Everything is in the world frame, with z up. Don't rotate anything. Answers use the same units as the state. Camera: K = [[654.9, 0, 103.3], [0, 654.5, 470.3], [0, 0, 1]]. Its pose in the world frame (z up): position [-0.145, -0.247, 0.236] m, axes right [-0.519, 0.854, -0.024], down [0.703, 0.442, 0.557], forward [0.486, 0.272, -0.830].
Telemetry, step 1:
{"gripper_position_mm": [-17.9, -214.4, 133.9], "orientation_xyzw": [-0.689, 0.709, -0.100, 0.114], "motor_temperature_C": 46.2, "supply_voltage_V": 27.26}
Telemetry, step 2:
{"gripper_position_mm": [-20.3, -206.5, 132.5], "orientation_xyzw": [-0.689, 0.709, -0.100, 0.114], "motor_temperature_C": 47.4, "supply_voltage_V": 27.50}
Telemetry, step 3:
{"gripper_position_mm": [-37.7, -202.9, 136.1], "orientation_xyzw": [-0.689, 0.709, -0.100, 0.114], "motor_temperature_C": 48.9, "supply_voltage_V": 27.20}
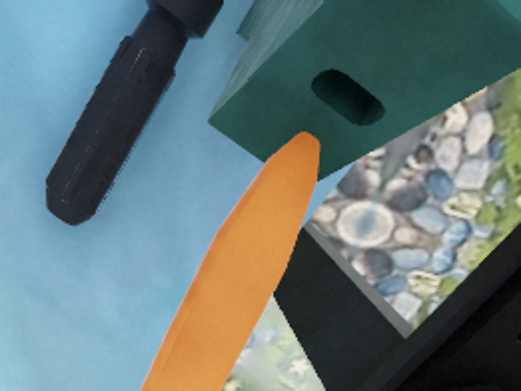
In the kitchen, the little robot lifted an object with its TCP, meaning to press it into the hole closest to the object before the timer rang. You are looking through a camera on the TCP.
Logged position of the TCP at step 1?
[-17.9, -214.4, 133.9]

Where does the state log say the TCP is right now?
[-37.7, -202.9, 136.1]

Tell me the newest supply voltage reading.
27.20 V
